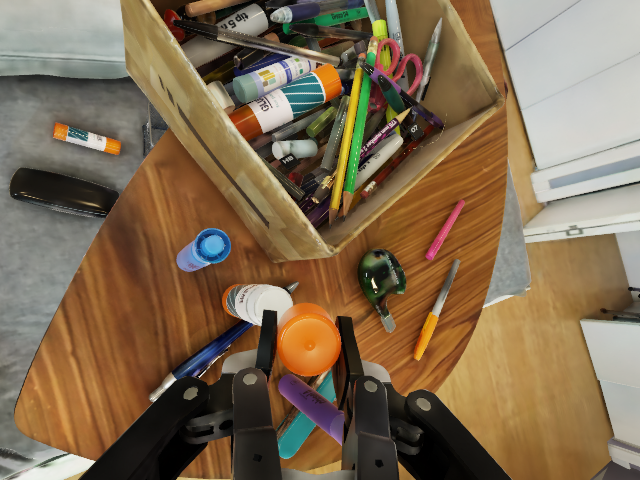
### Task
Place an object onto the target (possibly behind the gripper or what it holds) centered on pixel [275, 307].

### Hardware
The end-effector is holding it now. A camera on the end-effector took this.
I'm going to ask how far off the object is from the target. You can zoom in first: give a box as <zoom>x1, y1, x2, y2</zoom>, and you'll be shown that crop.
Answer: <zoom>200, 240, 350, 390</zoom>
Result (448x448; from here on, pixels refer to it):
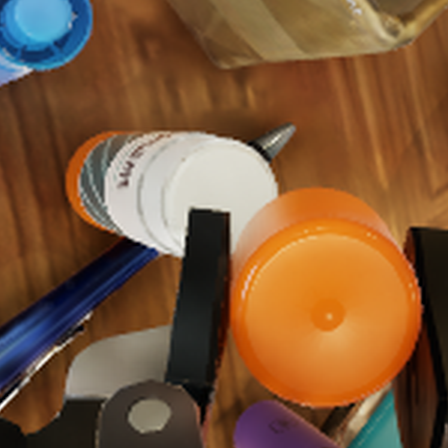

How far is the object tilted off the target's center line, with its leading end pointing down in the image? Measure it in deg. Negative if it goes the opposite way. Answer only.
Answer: -12

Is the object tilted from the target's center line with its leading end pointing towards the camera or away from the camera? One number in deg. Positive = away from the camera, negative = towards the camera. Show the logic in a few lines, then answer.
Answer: Leading end at [315, 269]
20 mm back along its center line: [328, 305]
If it were straight, that would be at [370, 286]
The difference has a component of 32.8 px towards the camera
At about 6.05 px/mm, that's 32.8 / 6.05 = 5.4 mm
Its back end leans asin(5.4 / 20) = 16° that way, so its leading end points away from the camera
So: 16

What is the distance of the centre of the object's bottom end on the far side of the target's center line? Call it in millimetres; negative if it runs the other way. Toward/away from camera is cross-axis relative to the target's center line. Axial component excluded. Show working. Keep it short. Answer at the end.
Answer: Leading end at [315, 269], target at [224, 201]
Gap along the axis ≈ 37.4 mm
Pushed straight on, it lands at [238, 245]
Its miss has a component of 24.7 px away from the camera
Scale that way ≈ 4.75 px/mm
Offset = 24.7 / 4.75 = 5.2 mm
So: 5.2

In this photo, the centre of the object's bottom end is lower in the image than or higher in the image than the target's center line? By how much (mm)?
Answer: 7.5 mm lower

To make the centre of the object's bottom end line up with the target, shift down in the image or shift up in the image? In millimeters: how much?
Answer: 7.5 mm up
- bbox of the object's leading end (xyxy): [231, 187, 397, 351]
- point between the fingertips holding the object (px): [315, 264]
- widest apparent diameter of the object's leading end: 168 px
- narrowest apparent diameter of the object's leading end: 163 px
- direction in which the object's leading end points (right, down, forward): [-0.14, 0.00, 0.99]
